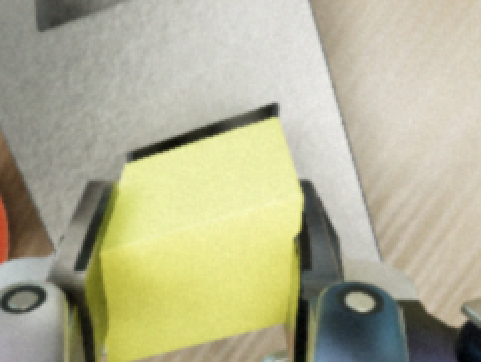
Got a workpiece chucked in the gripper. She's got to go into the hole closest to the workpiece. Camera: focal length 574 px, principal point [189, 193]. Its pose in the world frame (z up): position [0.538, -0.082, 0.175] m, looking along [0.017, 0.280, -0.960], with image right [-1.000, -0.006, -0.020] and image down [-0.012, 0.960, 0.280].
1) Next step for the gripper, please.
Tilt the workpiece's back end 11° toward the viewer, pivoting on its leading end. Then slide it straight in.

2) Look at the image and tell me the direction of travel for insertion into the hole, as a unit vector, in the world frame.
[0.00, 0.00, -1.00]

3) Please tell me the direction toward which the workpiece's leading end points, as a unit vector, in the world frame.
[-0.01, -0.19, -0.98]

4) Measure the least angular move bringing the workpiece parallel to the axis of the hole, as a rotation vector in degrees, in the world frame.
[11, -1, 0]

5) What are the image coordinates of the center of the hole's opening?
[201, 184]

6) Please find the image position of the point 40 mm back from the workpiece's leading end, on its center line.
[196, 288]

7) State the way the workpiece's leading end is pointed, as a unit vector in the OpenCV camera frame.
[0.03, -0.46, 0.89]

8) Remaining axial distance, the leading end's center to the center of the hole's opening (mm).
5.2 mm

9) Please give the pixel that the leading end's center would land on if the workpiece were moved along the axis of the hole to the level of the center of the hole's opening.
[199, 186]
